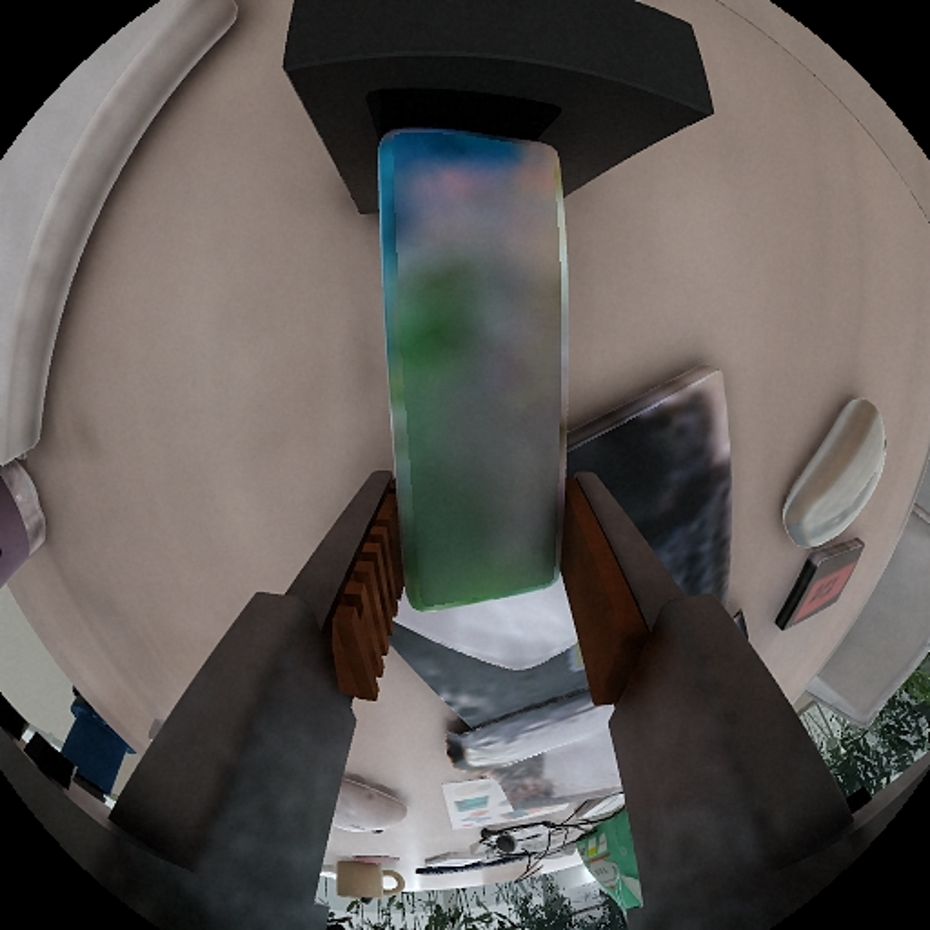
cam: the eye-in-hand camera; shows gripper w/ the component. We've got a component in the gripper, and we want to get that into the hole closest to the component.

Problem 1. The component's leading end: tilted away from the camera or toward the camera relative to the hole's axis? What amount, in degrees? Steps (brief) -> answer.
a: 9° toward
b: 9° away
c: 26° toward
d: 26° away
If it were straight, the component would be seen about 67° from end-on
It's seen about 58° from end-on
Its back end leans 67 - 58 = 9° toward the camera, so its leading end points away from the camera
=> b
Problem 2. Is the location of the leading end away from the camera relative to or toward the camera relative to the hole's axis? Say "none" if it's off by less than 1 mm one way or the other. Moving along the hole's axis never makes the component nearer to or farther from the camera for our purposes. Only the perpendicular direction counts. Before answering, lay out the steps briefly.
Leading end at (466, 158), hole at (461, 121)
Gap along the axis ≈ 5.8 mm
Pushed straight in, it lands at (465, 132)
Its miss has a component of 11.2 px away from the camera
Scale that way ≈ 2.25 px/mm
Offset = 11.2 / 2.25 = 5.0 mm
=> away
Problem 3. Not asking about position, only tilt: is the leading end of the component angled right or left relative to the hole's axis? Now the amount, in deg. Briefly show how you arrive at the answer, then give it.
Leading end at (466, 158)
50 mm back along its center line: (478, 419)
If it were straight, that would be at (473, 411)
The difference has a component of 3.8 px right
At about 5.42 px/mm, that's 3.8 / 5.42 = 0.7 mm
Its back end leans asin(0.7 / 50) = 1° that way, so its leading end points left
=> 1° left
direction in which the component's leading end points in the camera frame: [-0.04, -0.97, -0.23]
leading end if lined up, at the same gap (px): (462, 148)
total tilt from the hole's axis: 9°
